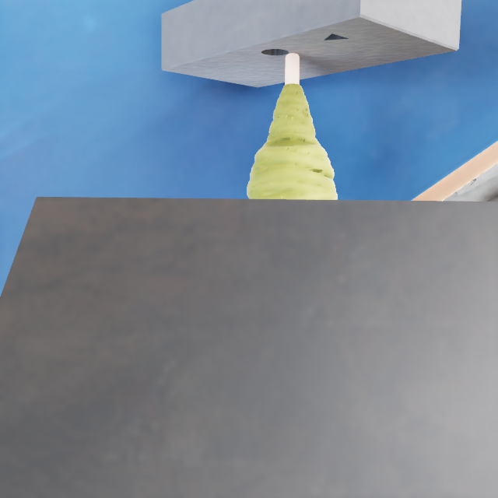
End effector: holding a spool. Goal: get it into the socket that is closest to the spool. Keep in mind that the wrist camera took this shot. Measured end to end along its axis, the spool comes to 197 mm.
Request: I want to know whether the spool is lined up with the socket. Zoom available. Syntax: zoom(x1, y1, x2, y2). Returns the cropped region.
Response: zoom(210, 20, 350, 160)
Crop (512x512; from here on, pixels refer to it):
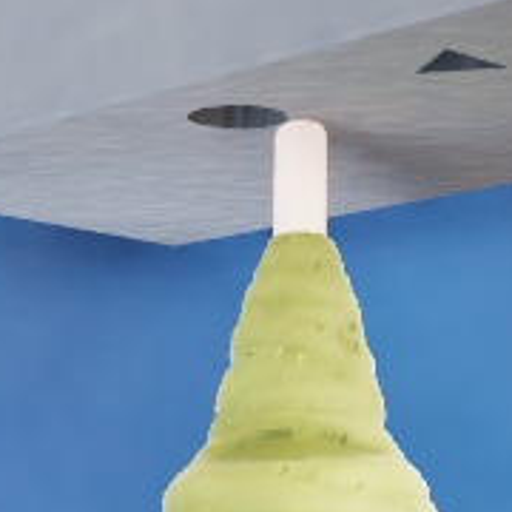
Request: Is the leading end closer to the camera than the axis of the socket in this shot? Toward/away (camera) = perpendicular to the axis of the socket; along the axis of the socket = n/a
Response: No
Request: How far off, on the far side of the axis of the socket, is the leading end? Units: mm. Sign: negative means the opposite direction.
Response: 1.7
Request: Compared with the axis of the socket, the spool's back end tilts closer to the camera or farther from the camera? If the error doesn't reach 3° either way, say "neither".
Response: Closer
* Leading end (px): (300, 128)
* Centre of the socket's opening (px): (237, 117)
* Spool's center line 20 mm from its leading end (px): (298, 360)
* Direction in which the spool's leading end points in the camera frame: [0.02, -1.00, 0.07]
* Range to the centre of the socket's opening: 18.2 cm
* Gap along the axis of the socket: 0.5 mm
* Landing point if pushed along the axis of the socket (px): (301, 122)
